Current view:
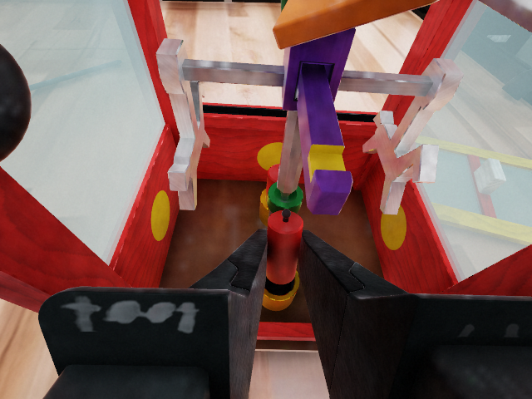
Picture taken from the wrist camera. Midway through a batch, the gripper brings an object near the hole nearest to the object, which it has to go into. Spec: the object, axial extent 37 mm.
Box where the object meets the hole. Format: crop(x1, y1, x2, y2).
crop(220, 170, 370, 320)
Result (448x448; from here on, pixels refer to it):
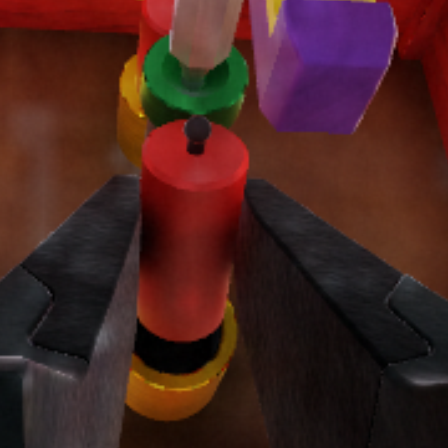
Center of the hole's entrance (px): (174, 325)
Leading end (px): (179, 305)
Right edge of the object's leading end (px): (223, 316)
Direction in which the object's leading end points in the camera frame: [-0.03, 0.80, 0.59]
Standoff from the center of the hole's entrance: 0.0043 m
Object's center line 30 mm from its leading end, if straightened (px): (203, 215)
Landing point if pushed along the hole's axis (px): (176, 315)
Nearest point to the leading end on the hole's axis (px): (177, 315)

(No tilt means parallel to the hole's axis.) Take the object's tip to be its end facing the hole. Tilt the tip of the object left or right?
Left

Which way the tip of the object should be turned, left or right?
It should be turned to the left.

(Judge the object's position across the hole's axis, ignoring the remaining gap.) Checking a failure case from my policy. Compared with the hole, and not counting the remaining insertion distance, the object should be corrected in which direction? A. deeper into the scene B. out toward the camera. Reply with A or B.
B

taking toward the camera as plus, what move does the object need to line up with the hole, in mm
+1.5 mm

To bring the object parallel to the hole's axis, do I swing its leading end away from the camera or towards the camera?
Away
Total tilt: 16.7°
